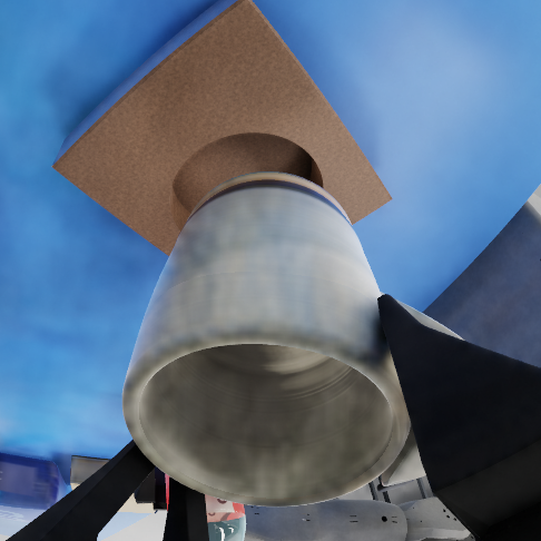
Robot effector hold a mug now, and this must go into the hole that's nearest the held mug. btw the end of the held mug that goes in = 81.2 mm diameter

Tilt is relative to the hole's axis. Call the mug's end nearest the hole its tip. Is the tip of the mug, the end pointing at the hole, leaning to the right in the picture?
Yes
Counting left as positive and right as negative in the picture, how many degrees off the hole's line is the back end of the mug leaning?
8°
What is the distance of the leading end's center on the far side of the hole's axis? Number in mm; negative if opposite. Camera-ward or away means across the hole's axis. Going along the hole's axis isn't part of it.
1
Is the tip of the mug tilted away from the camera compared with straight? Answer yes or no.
yes
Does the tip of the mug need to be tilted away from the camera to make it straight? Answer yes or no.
no
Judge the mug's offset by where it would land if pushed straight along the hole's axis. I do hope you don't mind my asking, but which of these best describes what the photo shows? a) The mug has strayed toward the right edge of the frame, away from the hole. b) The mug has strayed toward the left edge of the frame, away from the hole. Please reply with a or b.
a
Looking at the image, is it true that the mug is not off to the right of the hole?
No
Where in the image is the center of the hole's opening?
[248, 201]
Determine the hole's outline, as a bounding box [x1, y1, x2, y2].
[169, 132, 323, 256]
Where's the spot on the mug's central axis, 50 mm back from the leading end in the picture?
[265, 323]
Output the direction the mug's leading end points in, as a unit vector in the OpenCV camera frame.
[0.03, -0.38, 0.93]
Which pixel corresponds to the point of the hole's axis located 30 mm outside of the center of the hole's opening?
[256, 239]
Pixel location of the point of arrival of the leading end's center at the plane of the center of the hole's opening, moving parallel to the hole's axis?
[255, 201]
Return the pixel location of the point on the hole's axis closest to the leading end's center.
[259, 256]
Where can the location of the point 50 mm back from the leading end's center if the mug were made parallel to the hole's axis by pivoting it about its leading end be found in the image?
[290, 348]
